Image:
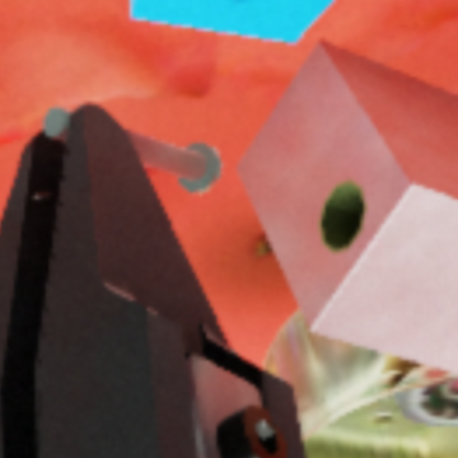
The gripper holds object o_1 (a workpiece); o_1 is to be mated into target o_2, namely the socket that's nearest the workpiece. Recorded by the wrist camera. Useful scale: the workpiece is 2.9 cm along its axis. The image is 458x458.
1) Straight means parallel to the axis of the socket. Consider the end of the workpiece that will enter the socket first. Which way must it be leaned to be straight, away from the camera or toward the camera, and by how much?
Toward the camera, 24°
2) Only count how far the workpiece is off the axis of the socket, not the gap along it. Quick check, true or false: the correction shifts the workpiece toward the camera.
False
